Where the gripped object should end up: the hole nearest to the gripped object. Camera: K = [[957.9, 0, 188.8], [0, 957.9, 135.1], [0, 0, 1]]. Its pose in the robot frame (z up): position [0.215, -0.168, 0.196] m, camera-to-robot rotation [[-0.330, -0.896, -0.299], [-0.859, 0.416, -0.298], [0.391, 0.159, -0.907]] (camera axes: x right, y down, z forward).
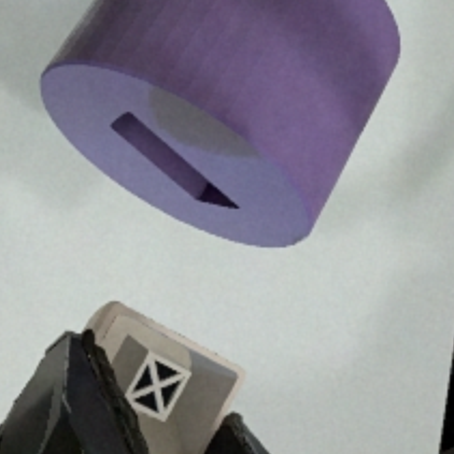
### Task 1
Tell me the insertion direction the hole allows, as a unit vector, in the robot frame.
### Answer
[0.44, -0.85, -0.29]
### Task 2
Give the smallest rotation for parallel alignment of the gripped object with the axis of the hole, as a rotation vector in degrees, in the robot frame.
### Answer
[10, 7, -7]
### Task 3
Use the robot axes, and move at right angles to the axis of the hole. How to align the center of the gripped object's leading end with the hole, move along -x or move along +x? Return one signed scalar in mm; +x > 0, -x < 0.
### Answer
5.0
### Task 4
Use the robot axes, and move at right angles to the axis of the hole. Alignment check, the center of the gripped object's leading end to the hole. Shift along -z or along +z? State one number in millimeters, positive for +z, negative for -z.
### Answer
-11.2
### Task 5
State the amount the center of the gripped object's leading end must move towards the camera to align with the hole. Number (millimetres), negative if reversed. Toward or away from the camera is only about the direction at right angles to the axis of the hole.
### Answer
-6.8
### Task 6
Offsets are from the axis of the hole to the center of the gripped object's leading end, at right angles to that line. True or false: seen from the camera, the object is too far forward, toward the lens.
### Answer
True
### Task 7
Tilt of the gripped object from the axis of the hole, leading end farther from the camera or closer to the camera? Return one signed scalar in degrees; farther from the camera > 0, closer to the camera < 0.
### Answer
-14.1
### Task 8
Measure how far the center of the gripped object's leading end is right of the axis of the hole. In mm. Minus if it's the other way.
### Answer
12.0
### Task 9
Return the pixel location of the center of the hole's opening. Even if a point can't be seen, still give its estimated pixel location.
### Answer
(170, 163)
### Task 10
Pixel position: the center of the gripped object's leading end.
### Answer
(170, 328)
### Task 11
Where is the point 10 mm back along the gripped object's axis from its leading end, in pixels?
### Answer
(134, 394)
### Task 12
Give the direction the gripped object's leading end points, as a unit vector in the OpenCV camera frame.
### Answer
[0.48, -0.86, 0.14]
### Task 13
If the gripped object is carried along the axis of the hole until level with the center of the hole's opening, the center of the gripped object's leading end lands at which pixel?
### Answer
(248, 189)
